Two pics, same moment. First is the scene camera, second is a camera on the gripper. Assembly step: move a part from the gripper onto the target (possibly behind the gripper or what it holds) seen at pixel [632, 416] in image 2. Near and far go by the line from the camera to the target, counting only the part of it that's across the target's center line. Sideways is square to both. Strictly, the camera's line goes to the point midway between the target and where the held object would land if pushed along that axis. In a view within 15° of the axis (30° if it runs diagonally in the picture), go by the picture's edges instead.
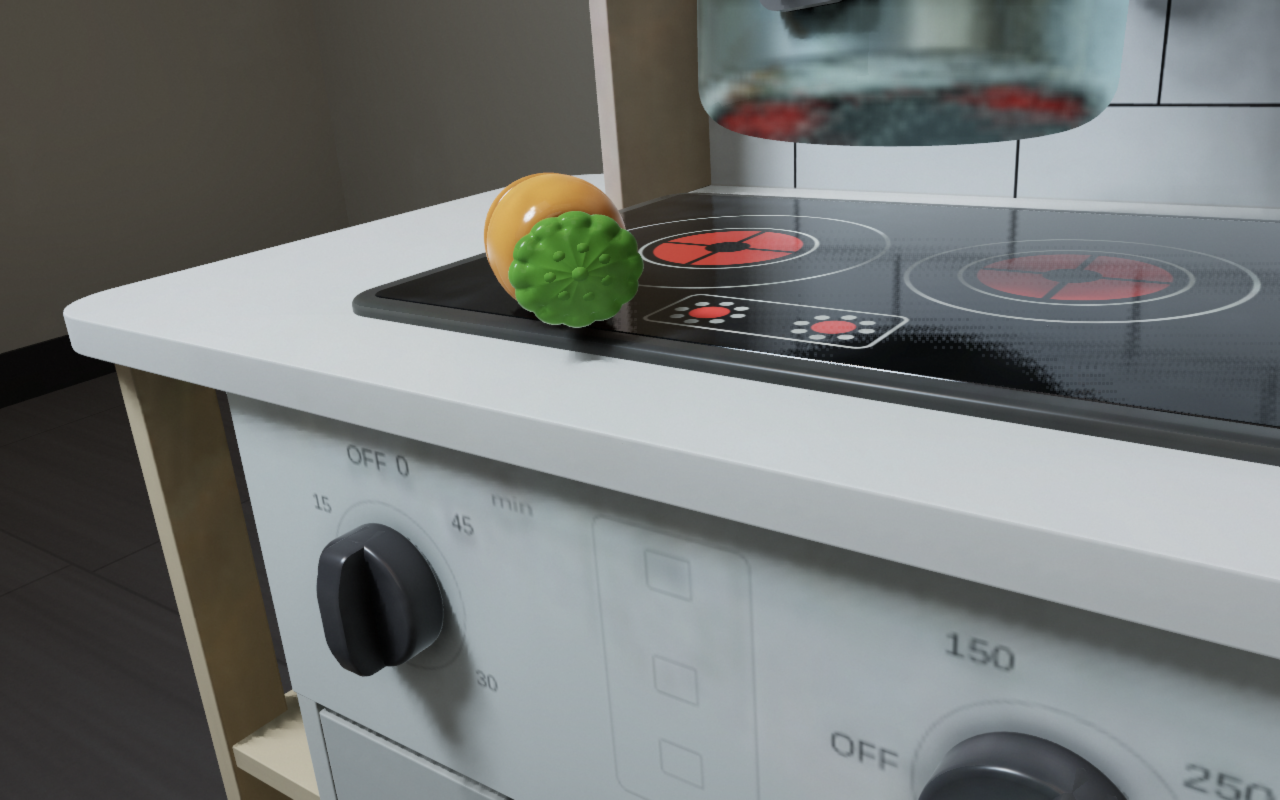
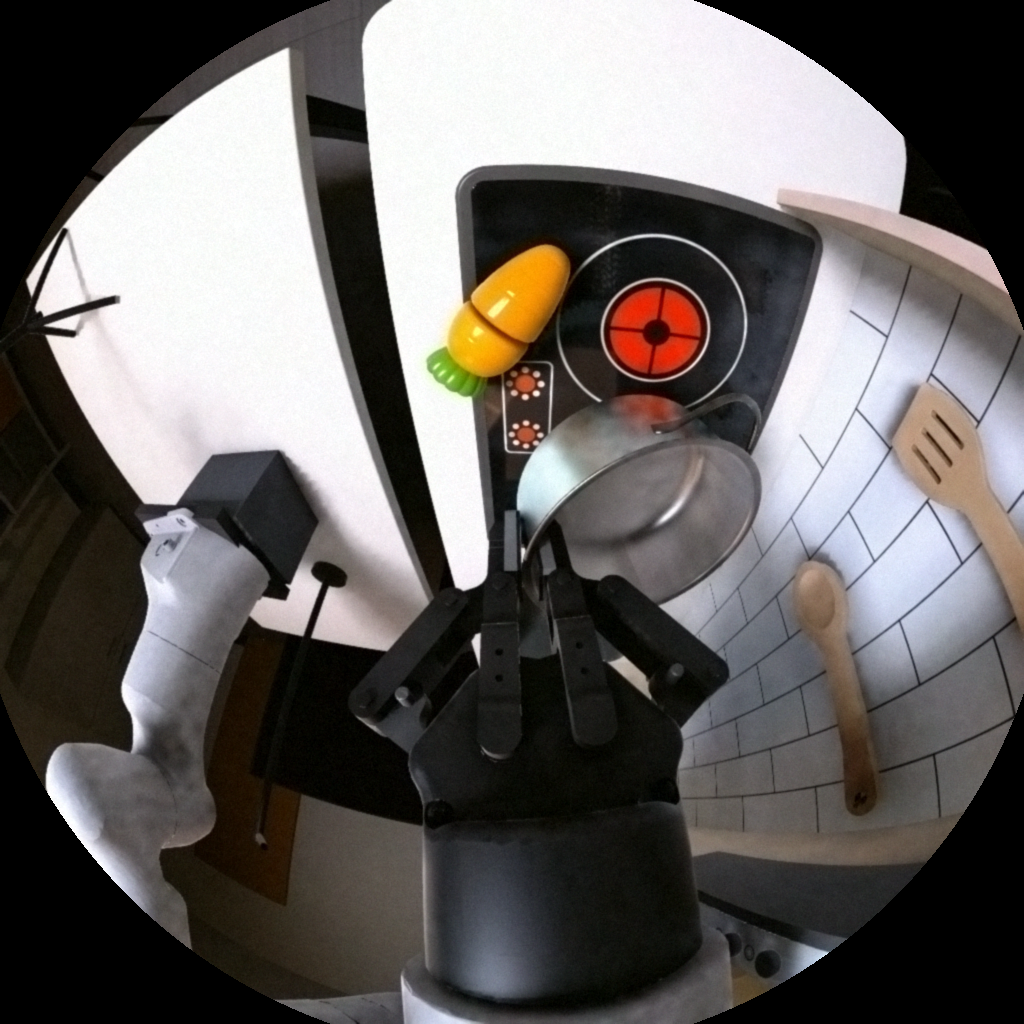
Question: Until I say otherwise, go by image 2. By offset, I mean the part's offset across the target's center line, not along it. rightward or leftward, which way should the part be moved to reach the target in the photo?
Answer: rightward

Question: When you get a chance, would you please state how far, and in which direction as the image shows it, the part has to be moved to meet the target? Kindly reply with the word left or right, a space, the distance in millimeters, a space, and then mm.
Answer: right 19 mm

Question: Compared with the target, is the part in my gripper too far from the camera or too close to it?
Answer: It's too far from the camera.

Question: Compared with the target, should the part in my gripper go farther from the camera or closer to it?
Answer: It should go closer to the camera.

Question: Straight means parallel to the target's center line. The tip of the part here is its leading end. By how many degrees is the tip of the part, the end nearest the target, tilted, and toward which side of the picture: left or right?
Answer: 14° to the left

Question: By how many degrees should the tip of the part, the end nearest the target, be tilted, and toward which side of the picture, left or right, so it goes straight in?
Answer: 14° to the right
